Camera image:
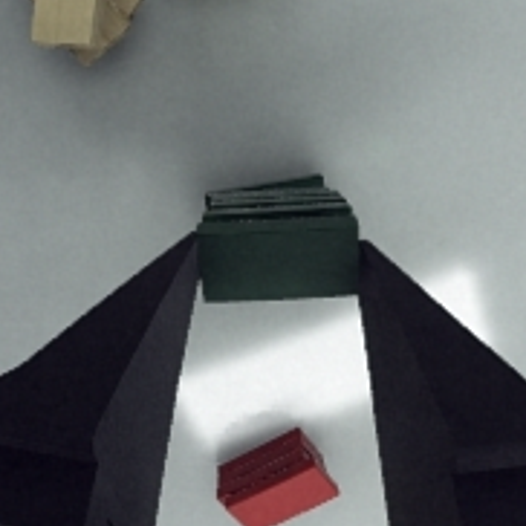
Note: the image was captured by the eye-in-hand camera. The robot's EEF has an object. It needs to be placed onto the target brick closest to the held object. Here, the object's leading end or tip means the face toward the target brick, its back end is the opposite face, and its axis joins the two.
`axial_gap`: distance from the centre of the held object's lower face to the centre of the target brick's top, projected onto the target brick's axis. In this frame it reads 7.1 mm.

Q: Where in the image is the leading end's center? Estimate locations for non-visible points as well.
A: (279, 254)

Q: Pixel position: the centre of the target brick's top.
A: (278, 247)

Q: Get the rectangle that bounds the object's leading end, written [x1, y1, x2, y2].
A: [196, 214, 356, 289]

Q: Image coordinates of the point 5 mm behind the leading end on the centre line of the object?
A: (278, 263)

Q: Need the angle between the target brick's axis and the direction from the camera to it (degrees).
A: 18

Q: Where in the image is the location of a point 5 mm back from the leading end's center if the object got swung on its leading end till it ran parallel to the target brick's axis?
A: (280, 259)

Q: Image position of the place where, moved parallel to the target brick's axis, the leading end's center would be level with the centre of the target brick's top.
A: (276, 246)

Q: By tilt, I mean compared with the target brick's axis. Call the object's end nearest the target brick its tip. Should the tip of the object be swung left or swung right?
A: It should be swung left.

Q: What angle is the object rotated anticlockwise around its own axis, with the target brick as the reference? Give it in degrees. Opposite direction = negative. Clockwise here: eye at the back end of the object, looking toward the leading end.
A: +1

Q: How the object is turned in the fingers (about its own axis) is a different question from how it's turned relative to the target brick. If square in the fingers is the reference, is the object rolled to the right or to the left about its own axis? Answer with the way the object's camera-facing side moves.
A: left

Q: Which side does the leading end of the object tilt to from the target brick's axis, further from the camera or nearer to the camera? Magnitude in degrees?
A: 10° nearer

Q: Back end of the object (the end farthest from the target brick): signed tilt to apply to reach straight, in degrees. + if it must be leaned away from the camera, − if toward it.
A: -10°
